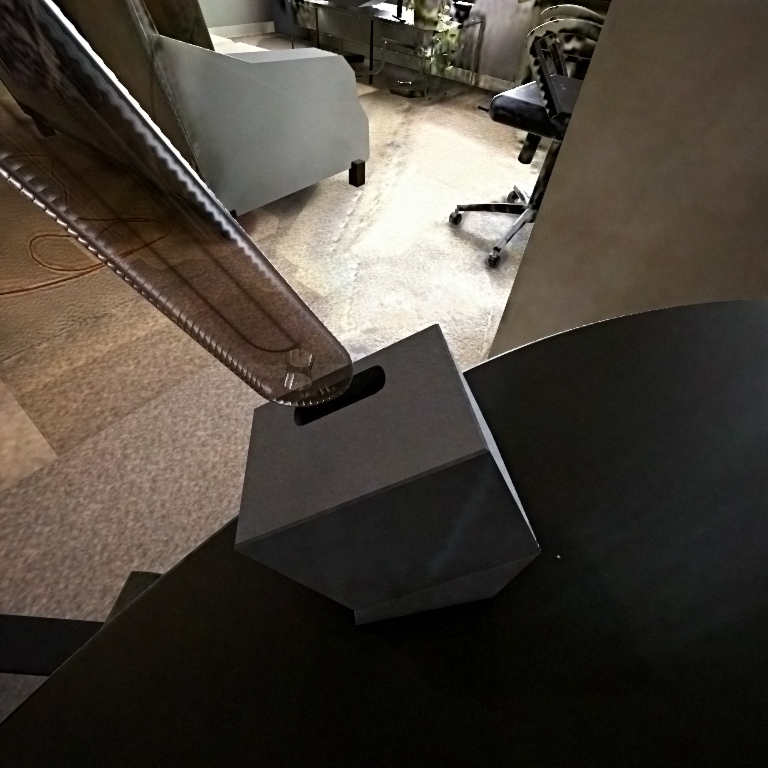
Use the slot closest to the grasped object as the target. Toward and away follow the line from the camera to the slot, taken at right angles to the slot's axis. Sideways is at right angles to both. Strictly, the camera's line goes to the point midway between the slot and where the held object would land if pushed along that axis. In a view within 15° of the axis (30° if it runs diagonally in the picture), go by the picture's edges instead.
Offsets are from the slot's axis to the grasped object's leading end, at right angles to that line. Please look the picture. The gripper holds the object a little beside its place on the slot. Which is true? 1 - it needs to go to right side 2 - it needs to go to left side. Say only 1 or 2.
1
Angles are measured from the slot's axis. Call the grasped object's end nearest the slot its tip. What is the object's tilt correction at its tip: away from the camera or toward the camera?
The tip needs 5.3° toward the camera.
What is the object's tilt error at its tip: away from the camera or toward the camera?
The tip is off by 5.3° away from the camera.
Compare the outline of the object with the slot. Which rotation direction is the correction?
Counterclockwise
